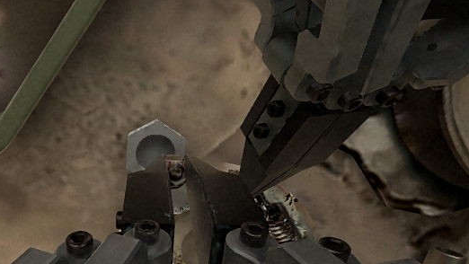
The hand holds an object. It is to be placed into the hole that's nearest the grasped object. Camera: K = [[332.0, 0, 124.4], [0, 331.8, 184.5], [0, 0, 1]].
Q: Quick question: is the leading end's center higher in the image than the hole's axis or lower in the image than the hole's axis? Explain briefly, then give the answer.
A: Leading end at (171, 172), hole at (155, 154)
Gap along the axis ≈ 19.2 mm
Pushed straight in, it lands at (168, 164)
Its miss has a component of 9.9 px down in the image
Scale that way ≈ 2.1 px/mm
Offset = 9.9 / 2.1 = 4.7 mm
Answer: lower
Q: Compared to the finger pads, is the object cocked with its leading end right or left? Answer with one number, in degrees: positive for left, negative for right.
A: 5
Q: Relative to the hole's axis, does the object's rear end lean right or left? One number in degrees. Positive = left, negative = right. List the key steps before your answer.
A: Leading end at (171, 172)
10 mm back along its center line: (175, 174)
If it were straight, that would be at (173, 177)
The difference has a component of 2.0 px right
At about 2.61 px/mm, that's 2.0 / 2.61 = 0.8 mm
Its rear end leans asin(0.8 / 10) = 5° that way, so its leading end points left
Answer: -5
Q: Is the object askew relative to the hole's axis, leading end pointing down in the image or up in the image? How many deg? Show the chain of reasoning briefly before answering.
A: Leading end at (171, 172)
10 mm back along its center line: (175, 174)
If it were straight, that would be at (173, 177)
The difference has a component of 2.9 px up in the image
At about 2.53 px/mm, that's 2.9 / 2.53 = 1.1 mm
Its rear end leans asin(1.1 / 10) = 6° that way, so its leading end points down in the image
Answer: down, 6 deg
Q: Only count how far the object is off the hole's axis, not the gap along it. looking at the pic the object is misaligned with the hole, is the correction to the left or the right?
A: to the left
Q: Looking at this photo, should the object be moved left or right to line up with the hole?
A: It should be moved left.
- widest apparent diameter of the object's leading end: 35 px
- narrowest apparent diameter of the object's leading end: 34 px
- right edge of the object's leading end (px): (188, 172)
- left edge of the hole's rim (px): (135, 154)
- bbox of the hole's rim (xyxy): [135, 134, 175, 173]
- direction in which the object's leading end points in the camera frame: [-0.02, -0.12, 0.99]
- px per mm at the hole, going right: 2.1
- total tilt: 8 deg
